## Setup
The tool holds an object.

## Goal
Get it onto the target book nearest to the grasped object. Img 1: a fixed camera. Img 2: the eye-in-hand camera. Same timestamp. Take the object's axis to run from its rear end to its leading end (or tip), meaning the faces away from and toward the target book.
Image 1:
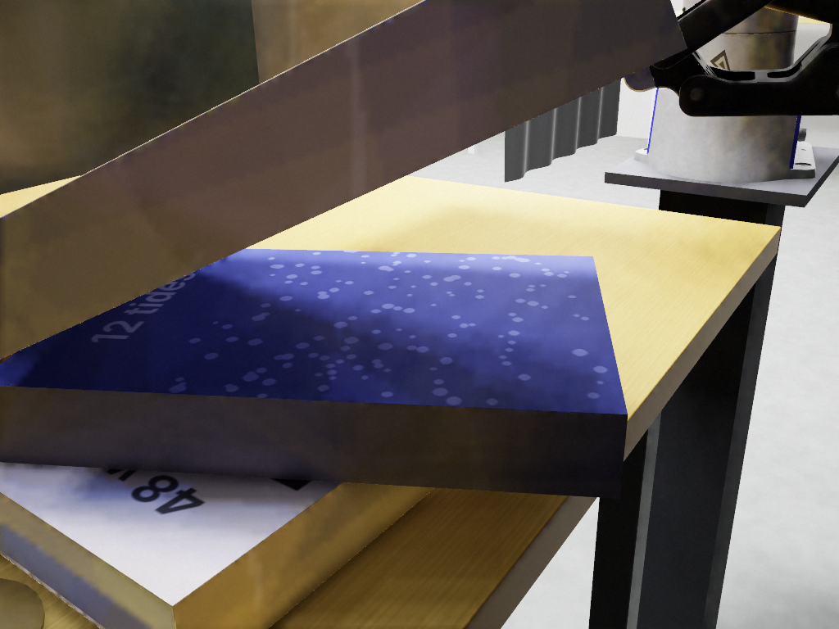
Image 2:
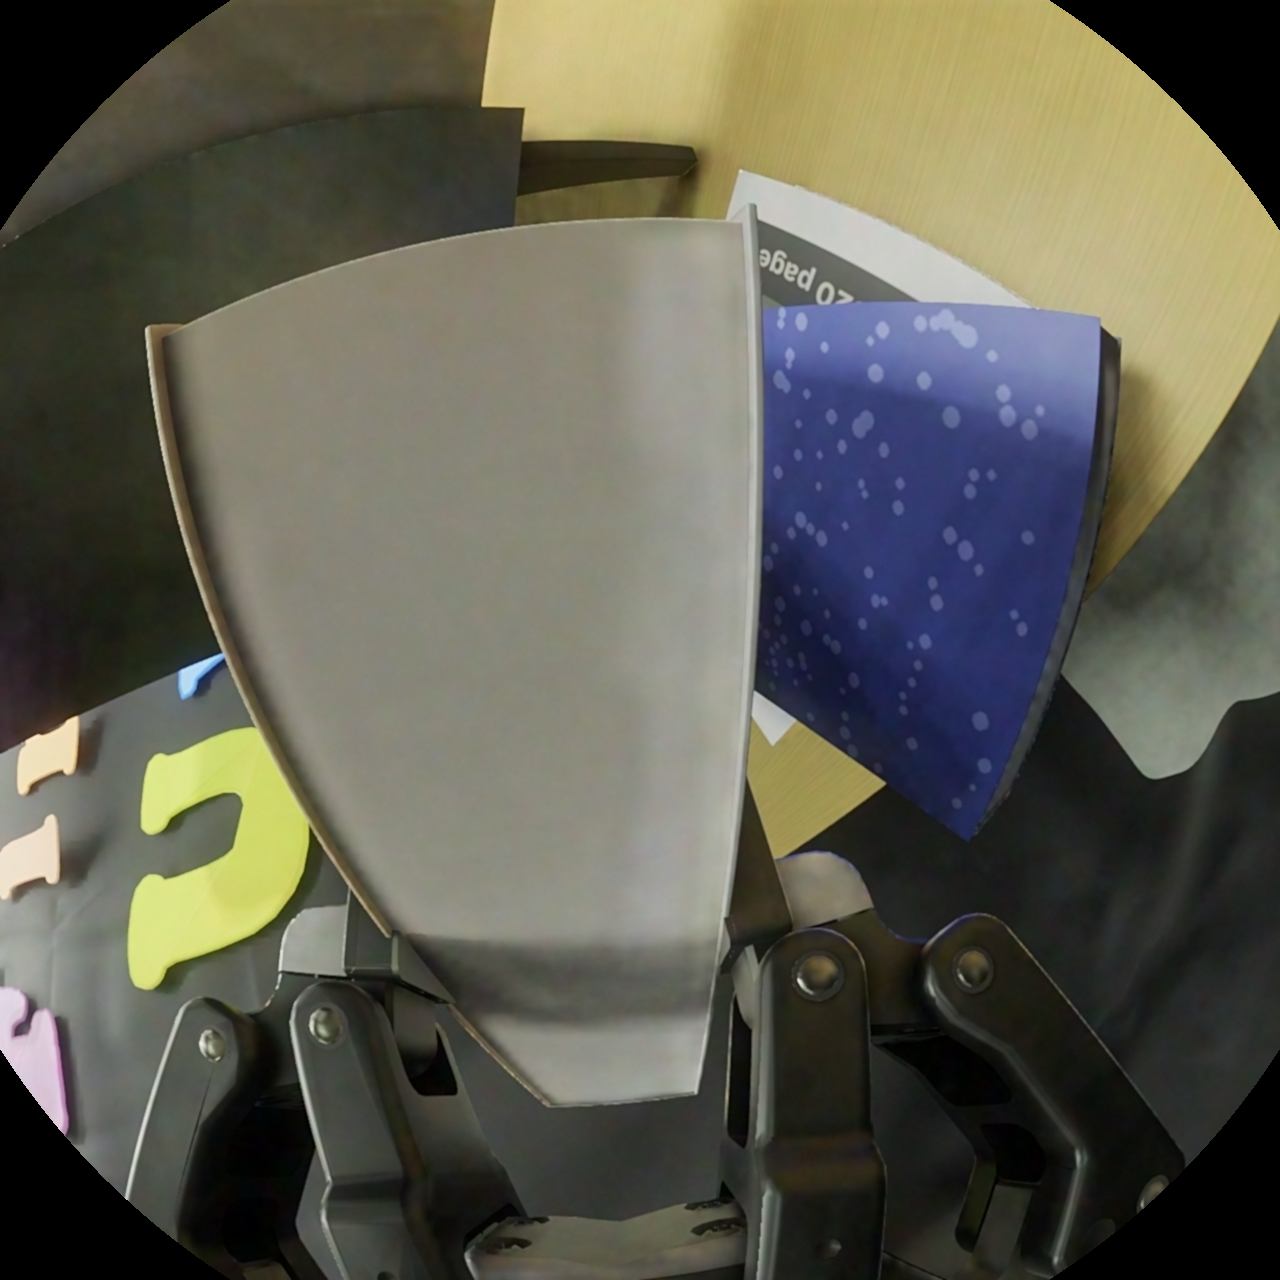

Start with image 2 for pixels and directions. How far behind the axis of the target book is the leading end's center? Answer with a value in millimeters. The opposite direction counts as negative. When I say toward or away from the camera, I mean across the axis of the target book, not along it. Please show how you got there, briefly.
Image 2: leading end at [630, 601], target book at [756, 520]
Image 1: leading end at [331, 181], target book at [334, 309]
Let g be the gap along the axis, d the offset away from image 2's camera, and s the offset downward in image 2
s ≈ 15.1 mm
In image 2 it looks 47.7 mm out along the axis: 0.76 g + 0.65 d - 0.03 s = 47.7
In image 1 it looks 2.3 mm across the axis (right is positive): -0.98 d + 0.2 s = 2.3
Solving: g = 62.7 mm, d = 0.7 mm
Answer: 0.7
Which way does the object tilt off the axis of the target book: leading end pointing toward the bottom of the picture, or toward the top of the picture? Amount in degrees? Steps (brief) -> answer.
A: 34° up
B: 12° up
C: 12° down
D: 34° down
Leading end at [630, 601]
30 mm back along its center line: [543, 610]
If it were straight, that would be at [549, 629]
The difference has a component of 19.1 px toward the top of the picture
At about 3.04 px/mm, that's 19.1 / 3.04 = 6.3 mm
Its rear end leans asin(6.3 / 30) = 12° that way, so its leading end points toward the bottom of the picture
Answer: C
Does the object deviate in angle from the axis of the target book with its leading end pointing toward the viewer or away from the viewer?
Toward
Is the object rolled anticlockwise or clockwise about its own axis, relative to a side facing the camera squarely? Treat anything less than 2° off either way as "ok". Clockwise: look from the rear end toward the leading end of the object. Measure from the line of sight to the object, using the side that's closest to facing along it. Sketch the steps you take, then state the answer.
Across its leading end, its midline runs from [614, 342] to [643, 783]
Square to the camera, that would run from [609, 369] to [653, 833]
So it's rolled about 24° clockwise
Answer: Clockwise
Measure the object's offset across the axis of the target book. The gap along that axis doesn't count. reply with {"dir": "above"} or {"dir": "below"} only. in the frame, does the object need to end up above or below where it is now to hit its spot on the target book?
{"dir": "above"}
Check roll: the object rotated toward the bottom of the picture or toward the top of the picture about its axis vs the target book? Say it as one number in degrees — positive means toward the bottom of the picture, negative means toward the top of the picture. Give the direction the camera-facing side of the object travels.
-1
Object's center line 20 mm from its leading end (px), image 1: [308, 135]
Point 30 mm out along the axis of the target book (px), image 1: [330, 246]
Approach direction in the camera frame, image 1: [0.02, 0.92, 0.40]
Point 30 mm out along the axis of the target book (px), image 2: [696, 536]
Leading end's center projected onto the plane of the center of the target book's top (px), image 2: [766, 557]
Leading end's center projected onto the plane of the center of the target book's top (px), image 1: [340, 322]
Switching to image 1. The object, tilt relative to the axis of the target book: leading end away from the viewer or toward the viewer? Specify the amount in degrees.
8° toward
